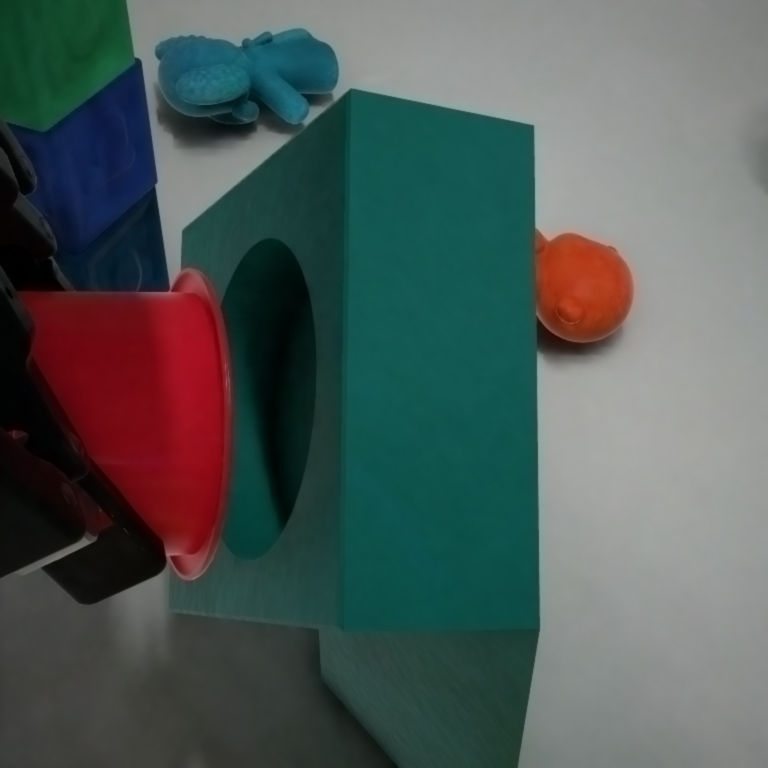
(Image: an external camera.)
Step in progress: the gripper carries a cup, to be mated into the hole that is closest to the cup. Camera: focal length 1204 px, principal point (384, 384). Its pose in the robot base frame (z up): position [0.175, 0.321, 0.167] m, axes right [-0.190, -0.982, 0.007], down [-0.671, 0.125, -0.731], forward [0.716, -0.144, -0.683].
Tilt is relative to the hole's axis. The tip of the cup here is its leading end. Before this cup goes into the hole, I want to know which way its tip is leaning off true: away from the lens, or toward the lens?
Toward the lens
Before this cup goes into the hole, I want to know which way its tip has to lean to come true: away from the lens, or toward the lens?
Away from the lens
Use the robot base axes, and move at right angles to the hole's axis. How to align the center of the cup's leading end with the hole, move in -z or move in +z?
+z
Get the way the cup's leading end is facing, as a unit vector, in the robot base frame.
[0.09, -0.96, -0.26]
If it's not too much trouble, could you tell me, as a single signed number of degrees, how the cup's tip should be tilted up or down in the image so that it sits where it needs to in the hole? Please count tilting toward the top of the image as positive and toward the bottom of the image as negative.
-4°
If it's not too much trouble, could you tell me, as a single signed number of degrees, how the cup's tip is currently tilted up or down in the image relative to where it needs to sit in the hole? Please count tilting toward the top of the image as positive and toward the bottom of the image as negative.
+4°
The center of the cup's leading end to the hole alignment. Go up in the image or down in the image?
Up
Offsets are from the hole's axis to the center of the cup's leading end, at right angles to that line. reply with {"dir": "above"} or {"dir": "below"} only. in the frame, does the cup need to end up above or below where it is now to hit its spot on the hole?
{"dir": "above"}
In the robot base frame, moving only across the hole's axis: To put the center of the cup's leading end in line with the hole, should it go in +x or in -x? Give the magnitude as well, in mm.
+x, 2.8 mm
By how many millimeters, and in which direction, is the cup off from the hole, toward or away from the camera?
2.3 mm away from the camera
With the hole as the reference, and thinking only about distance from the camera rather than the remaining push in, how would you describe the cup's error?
Further from the camera than the target
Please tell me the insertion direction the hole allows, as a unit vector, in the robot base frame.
[0.09, -0.93, -0.35]
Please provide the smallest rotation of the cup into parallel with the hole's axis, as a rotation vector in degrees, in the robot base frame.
[5, 0, 0]
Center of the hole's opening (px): (253, 398)
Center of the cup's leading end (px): (195, 423)
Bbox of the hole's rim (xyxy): [203, 238, 316, 560]
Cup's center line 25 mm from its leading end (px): (83, 423)
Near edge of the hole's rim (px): (315, 400)
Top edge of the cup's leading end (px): (197, 270)
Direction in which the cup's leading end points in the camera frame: [0.92, 0.01, 0.38]
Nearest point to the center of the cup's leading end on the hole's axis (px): (201, 394)
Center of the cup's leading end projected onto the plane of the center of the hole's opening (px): (247, 426)
